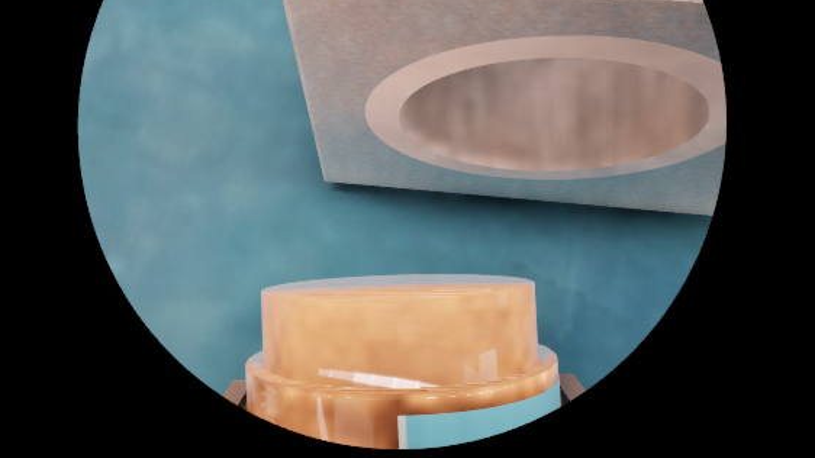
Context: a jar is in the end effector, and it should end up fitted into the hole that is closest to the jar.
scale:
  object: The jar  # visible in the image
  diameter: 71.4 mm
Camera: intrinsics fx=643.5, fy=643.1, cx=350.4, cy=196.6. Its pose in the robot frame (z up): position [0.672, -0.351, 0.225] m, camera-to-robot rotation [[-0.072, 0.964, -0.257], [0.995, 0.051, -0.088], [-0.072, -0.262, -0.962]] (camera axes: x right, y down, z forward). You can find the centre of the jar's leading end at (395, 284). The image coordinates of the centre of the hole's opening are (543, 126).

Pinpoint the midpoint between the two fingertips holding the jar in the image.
(401, 412)

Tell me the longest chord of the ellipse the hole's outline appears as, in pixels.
310 px

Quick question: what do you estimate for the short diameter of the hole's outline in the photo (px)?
113 px

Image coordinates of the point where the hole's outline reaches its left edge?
(399, 121)

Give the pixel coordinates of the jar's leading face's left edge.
(267, 287)

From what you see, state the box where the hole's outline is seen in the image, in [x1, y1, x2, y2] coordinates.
[398, 58, 709, 171]

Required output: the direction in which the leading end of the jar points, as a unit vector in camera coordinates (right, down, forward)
[-0.04, -1.00, 0.05]

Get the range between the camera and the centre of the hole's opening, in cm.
16.8 cm

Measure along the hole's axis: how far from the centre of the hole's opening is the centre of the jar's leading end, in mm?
43 mm

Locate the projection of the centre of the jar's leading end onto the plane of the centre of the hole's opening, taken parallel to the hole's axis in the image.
(409, 116)

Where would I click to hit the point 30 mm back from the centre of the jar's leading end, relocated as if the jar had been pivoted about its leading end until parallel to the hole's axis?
(385, 417)

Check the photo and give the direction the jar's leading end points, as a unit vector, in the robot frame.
[-0.97, -0.09, 0.22]

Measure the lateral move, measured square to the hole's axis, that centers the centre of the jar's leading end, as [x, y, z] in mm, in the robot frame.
[0.9, 33.5, -0.4]

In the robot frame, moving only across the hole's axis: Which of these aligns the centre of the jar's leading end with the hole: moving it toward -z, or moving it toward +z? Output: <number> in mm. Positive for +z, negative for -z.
0

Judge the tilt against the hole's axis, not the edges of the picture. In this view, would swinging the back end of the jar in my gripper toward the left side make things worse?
No

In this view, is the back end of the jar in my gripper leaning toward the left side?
No

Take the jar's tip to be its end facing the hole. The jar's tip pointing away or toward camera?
toward
